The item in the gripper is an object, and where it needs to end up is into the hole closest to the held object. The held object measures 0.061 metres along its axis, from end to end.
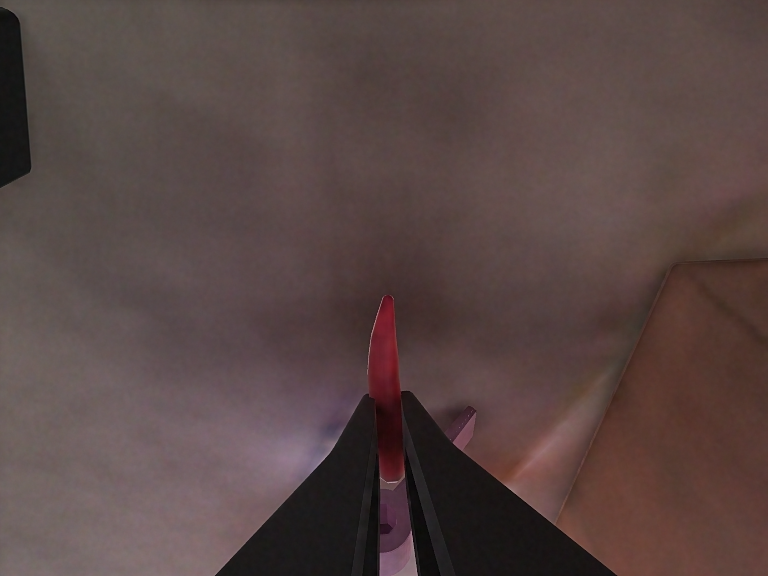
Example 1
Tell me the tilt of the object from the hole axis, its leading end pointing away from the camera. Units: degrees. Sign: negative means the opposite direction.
-12
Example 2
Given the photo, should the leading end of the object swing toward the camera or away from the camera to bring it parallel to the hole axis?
away
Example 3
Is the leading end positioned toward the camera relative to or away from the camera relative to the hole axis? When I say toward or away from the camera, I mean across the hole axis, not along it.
toward
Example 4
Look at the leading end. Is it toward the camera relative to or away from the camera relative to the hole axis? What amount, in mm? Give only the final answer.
toward, 3.1 mm
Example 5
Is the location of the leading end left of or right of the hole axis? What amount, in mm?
right, 4.1 mm
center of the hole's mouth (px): (381, 518)
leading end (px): (392, 478)
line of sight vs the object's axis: 41°
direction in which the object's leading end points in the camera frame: [0.05, 0.91, 0.40]
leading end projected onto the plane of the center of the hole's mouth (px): (393, 527)
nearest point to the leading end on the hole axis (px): (378, 469)
